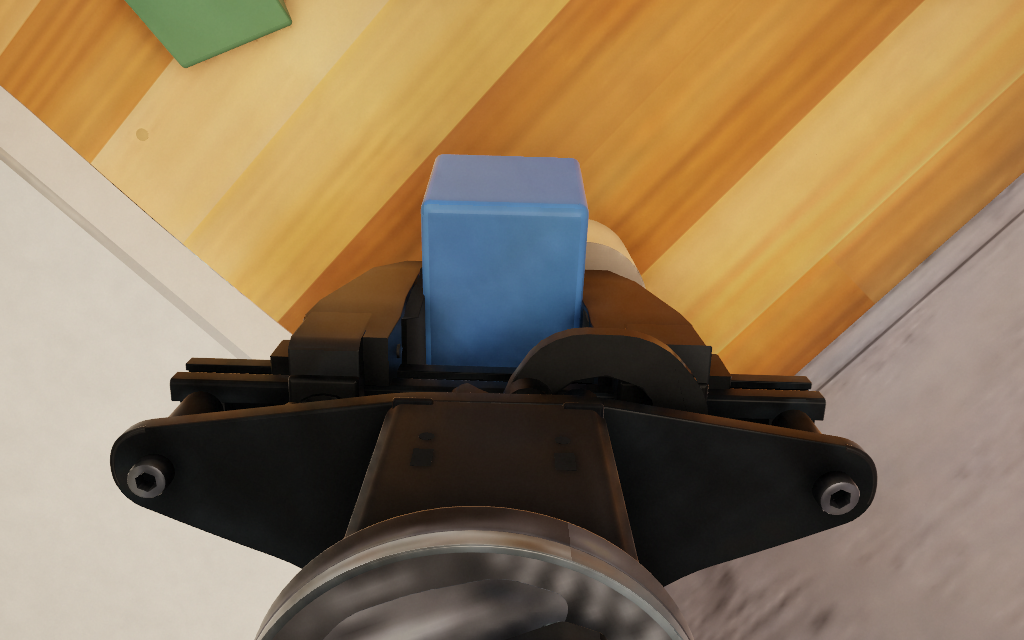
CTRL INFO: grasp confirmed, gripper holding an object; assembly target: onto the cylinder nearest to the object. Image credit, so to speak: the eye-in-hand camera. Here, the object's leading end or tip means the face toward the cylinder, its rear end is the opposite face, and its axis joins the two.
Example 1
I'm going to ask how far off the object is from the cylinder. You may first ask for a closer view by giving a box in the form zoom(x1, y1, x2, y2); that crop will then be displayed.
zoom(250, 30, 750, 530)
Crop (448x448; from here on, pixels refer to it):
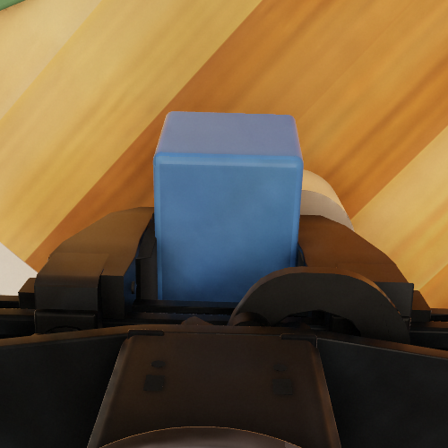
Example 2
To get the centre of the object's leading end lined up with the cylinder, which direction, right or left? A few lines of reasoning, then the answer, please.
Leading end at [227, 234], cylinder at [298, 246]
Gap along the axis ≈ 5.8 mm
Pushed straight on, it lands at [228, 228]
Its miss has a component of 68.4 px left
Scale that way ≈ 4.06 px/mm
Offset = 68.4 / 4.06 = 16.8 mm
Answer: Right
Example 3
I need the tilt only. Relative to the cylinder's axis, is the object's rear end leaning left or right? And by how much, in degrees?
Left, 1°
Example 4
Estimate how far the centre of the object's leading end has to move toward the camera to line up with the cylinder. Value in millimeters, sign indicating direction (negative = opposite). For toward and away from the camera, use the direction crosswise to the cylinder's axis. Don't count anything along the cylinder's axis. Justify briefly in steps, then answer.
Leading end at [227, 234], cylinder at [298, 246]
Gap along the axis ≈ 5.8 mm
Pushed straight on, it lands at [228, 228]
Its miss has a component of 23.9 px toward the camera
Scale that way ≈ 3.91 px/mm
Offset = 23.9 / 3.91 = 6.1 mm
Answer: -6.1
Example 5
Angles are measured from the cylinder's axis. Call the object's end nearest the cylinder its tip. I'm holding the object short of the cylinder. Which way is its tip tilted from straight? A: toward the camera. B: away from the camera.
A
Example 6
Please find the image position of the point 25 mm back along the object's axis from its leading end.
[225, 284]
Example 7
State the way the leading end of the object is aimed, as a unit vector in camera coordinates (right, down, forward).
[0.01, -0.45, 0.89]
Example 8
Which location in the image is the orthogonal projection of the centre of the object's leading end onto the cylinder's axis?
[300, 252]
